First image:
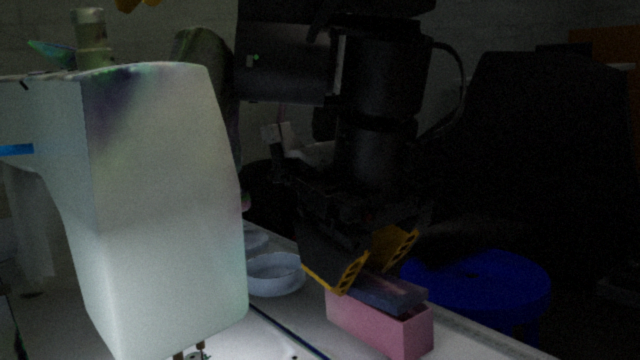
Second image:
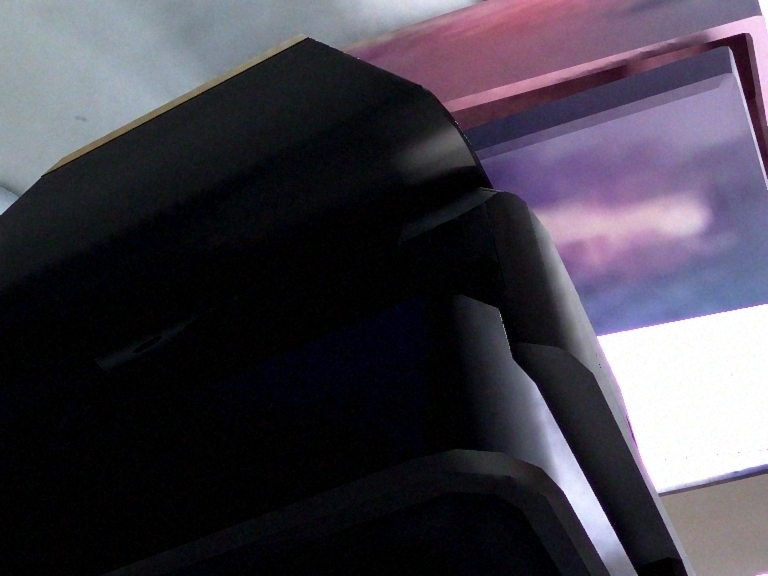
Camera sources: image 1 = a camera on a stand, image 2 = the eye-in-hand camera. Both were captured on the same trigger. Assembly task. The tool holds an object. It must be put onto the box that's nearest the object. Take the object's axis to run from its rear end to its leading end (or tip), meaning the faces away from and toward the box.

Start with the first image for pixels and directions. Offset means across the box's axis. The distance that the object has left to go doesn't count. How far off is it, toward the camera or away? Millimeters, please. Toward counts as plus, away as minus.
-0.6 mm
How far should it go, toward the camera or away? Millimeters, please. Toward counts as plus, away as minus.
+0.6 mm
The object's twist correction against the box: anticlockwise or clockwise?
The twist correction is clockwise.
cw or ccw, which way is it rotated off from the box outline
ccw
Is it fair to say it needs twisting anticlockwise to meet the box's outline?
No
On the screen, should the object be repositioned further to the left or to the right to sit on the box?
It should be repositioned further to the right.
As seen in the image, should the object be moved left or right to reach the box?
Right
